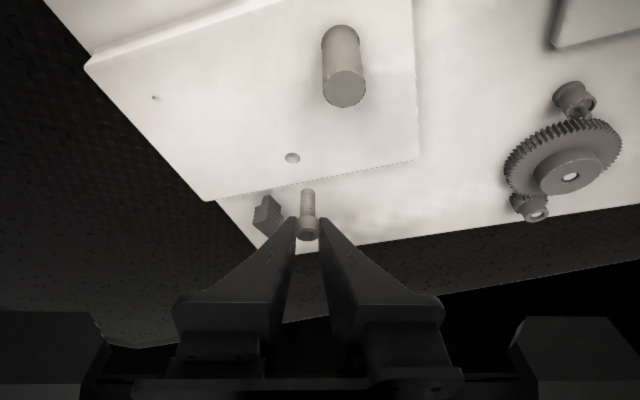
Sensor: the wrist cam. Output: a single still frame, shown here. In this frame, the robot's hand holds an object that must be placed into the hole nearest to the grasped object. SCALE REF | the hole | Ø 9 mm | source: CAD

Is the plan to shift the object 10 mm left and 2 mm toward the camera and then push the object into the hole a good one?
Yes. It's already straight, so go ahead.
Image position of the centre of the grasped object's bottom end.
(307, 192)
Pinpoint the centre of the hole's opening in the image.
(292, 158)
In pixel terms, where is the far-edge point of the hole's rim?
(292, 163)
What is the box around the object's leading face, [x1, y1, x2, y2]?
[300, 188, 315, 197]
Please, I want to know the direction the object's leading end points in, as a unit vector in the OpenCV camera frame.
[-0.02, -0.77, 0.64]
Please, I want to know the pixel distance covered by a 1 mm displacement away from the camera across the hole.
1.2
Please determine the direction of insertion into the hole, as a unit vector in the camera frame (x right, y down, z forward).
[0.00, -0.77, 0.63]
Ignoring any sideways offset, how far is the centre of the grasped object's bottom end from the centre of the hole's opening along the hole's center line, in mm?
25 mm
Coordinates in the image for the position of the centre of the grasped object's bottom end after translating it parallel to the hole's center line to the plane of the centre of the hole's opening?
(308, 161)
